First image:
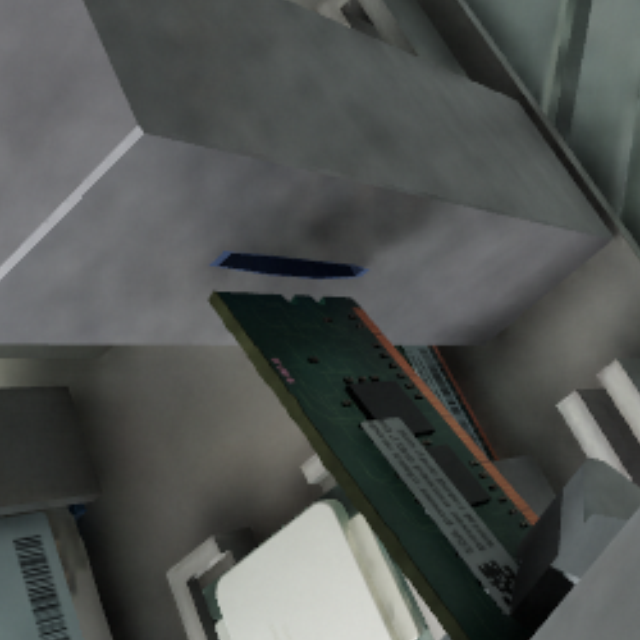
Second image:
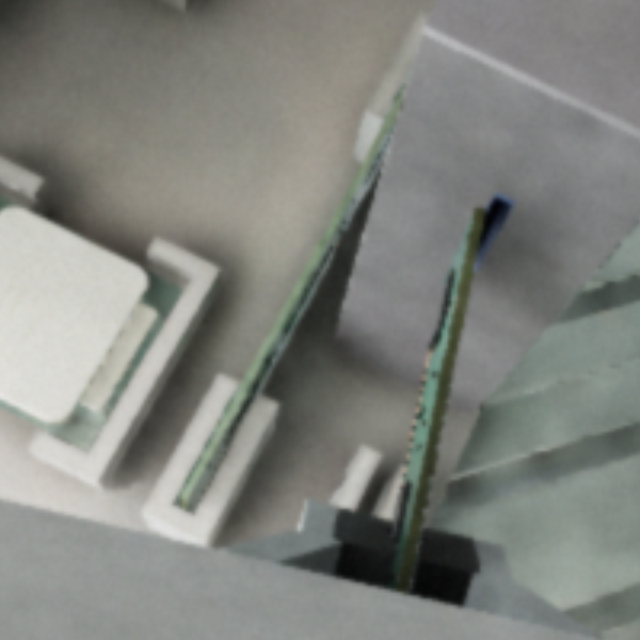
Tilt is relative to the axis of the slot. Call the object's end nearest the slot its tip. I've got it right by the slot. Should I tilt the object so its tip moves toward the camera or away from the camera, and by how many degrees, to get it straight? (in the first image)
Tip toward the camera, 8°
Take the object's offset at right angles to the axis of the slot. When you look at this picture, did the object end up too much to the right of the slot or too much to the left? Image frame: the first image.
left
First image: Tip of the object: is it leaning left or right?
Left.
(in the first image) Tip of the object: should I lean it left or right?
Right.
